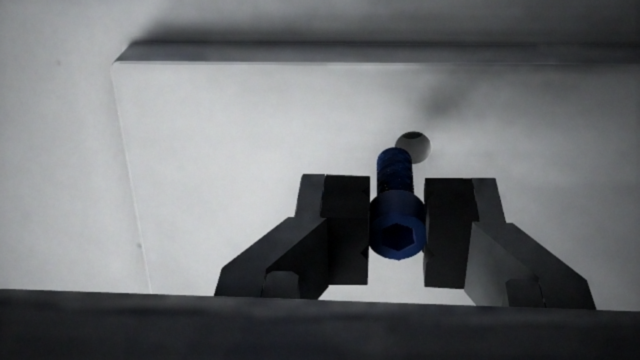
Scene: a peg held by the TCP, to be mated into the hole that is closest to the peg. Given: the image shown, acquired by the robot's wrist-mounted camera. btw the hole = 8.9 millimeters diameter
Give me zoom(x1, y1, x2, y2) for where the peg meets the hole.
zoom(320, 50, 490, 220)
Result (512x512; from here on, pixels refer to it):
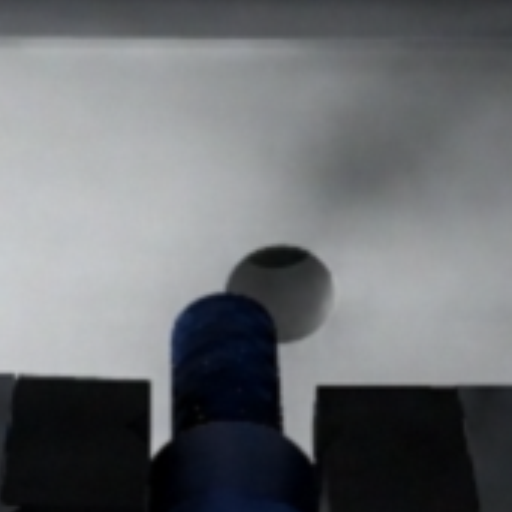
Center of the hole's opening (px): [280, 295]
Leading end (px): [223, 332]
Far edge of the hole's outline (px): [282, 343]
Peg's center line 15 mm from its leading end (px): [227, 446]
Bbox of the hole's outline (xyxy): [227, 247, 334, 342]
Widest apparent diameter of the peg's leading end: 105 px
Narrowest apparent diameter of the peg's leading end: 86 px
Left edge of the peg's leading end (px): [170, 335]
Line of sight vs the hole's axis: 27.1 deg
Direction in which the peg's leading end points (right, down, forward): [0.06, -0.58, 0.81]
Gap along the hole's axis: 11 mm
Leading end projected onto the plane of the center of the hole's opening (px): [221, 270]
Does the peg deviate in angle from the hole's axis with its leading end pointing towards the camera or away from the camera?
Towards
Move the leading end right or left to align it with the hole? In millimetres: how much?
5 mm right
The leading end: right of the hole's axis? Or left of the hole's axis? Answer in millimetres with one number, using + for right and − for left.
-5
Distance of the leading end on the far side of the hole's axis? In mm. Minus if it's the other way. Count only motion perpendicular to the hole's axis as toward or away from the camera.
-3
